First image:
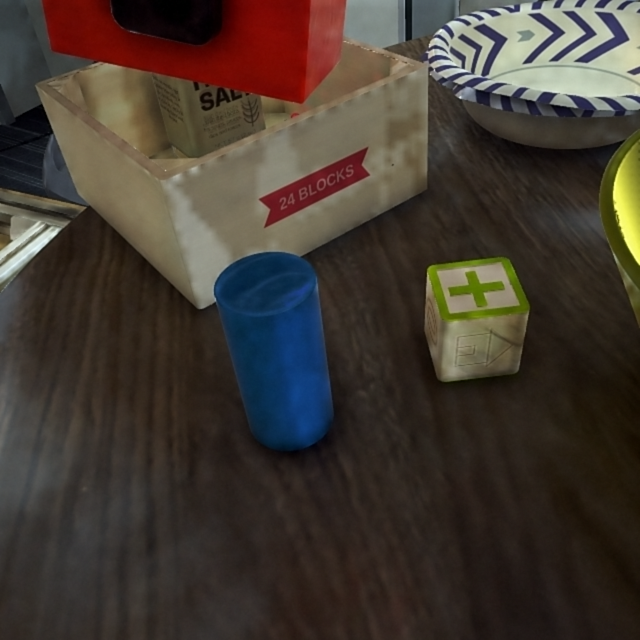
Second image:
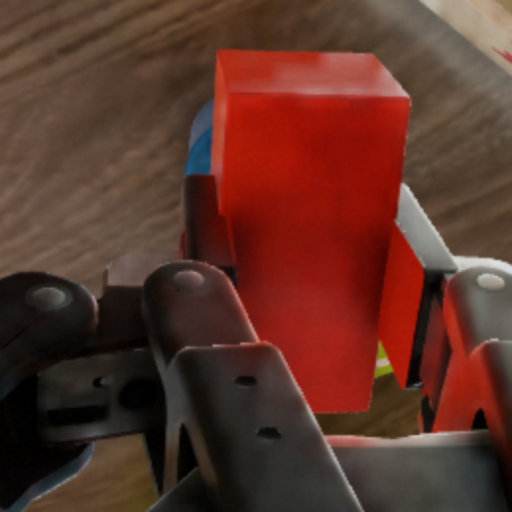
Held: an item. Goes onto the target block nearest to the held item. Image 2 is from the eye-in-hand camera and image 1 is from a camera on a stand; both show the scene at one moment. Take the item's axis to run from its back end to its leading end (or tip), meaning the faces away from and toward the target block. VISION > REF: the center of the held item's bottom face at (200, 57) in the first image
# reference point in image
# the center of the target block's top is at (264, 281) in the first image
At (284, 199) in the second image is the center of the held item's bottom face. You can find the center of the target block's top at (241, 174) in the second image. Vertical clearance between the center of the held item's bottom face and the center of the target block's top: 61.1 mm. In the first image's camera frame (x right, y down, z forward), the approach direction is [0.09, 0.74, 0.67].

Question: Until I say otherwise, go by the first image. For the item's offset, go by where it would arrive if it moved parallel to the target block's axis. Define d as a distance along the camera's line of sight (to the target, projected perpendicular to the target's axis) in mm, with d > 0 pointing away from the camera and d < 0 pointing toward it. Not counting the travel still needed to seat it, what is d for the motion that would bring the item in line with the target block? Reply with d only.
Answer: -9.5
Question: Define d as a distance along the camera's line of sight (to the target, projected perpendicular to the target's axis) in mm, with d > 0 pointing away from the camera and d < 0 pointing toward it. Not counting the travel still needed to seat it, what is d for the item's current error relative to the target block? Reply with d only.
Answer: 9.5
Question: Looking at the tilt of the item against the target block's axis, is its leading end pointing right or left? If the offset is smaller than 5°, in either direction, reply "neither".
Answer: left
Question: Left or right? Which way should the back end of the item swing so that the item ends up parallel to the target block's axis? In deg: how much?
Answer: 10° left
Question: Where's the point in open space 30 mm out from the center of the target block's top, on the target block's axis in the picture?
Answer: (247, 190)
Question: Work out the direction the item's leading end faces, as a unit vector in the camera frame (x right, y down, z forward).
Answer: [-0.09, 0.75, 0.65]
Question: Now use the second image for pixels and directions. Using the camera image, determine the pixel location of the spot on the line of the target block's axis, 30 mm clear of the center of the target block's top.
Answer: (245, 202)
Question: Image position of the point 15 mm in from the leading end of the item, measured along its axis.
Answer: (295, 232)
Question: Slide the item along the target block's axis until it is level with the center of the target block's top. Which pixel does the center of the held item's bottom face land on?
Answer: (266, 143)
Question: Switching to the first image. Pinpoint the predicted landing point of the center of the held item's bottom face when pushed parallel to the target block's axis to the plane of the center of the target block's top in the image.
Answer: (244, 265)
